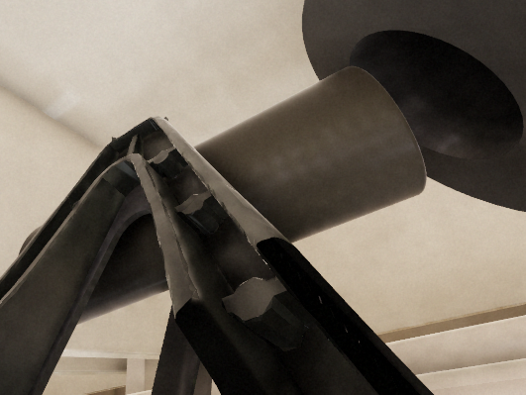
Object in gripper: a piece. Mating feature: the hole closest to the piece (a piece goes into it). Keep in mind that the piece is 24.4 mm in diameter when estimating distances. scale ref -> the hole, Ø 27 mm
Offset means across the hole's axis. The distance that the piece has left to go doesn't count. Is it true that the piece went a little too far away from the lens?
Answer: Yes
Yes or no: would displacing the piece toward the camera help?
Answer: Yes
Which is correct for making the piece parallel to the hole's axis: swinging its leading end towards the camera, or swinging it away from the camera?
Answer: Away
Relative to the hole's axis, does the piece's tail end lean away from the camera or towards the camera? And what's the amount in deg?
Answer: 7° away
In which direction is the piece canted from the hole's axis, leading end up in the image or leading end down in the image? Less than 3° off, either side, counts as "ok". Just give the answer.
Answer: Down
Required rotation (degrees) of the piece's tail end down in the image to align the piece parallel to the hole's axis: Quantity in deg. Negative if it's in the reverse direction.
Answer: +20
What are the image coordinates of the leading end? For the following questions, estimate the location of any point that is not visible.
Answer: (380, 128)
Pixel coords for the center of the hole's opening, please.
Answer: (418, 99)
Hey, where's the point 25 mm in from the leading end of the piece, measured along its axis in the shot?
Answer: (251, 187)
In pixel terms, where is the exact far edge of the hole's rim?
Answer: (389, 125)
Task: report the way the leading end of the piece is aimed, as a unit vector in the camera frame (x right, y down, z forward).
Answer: [0.87, -0.43, -0.25]
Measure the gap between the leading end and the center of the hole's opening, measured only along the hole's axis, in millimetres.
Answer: 6.2
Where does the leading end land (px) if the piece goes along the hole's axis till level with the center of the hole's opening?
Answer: (407, 103)
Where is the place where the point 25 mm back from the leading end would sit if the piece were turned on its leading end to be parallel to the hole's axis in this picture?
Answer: (275, 226)
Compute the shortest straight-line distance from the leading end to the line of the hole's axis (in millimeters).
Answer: 2.8
